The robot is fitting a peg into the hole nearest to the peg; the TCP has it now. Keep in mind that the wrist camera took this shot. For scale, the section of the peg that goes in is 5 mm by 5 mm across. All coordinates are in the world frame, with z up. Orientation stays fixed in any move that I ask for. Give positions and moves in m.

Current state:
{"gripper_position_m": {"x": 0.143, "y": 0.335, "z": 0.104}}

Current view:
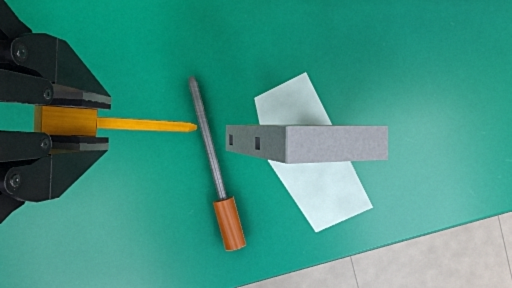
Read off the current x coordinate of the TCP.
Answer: 0.143 m
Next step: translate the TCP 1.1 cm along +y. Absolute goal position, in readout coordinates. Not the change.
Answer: {"x": 0.143, "y": 0.346, "z": 0.104}
